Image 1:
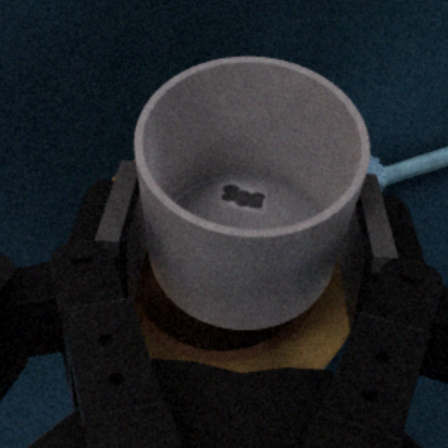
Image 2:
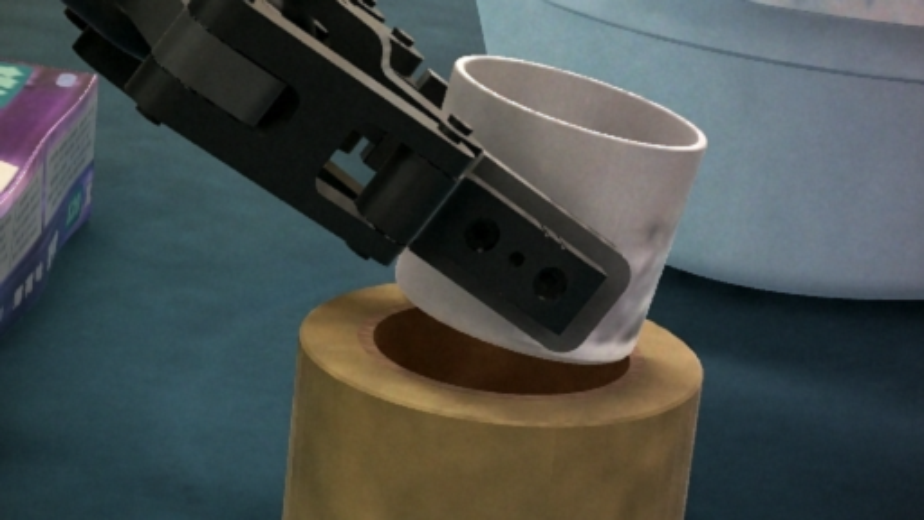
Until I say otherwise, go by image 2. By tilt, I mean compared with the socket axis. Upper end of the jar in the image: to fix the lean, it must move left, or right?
left
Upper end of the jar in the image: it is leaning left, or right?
right
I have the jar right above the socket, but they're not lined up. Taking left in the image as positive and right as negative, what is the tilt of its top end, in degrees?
-11.0°
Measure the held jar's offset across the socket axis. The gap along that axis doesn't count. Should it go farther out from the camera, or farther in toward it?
Farther out from the camera, 5 mm.
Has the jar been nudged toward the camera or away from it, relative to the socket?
Toward it
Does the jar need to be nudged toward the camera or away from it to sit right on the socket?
Away from it
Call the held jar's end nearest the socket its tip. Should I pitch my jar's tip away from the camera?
Yes.
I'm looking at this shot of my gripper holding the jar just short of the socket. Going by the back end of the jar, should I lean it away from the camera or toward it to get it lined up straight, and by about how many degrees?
Toward the camera, 3.6°
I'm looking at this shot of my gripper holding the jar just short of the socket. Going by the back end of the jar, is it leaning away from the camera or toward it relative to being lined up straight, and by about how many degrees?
Away from the camera, 3.6°
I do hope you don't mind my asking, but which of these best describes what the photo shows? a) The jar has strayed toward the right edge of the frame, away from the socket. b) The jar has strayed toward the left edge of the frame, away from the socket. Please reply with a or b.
a
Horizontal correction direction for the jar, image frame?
left
